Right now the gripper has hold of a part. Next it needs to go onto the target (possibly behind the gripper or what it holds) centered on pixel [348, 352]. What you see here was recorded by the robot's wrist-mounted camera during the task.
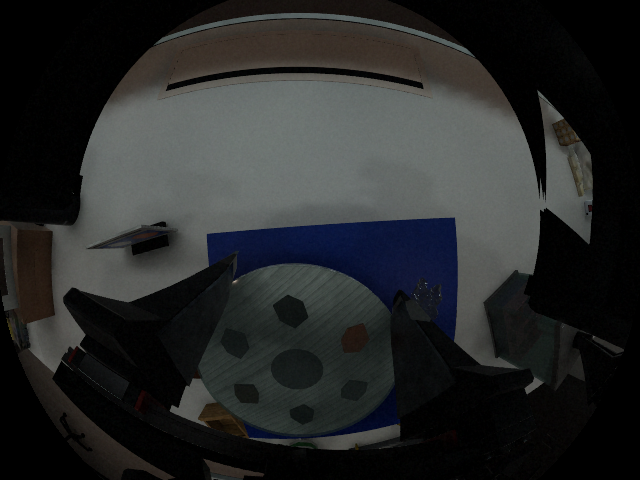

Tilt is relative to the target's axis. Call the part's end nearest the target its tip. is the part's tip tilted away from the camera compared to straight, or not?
no

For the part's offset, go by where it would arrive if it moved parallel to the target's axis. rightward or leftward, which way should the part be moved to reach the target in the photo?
rightward

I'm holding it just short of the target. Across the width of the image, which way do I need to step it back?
To the right.
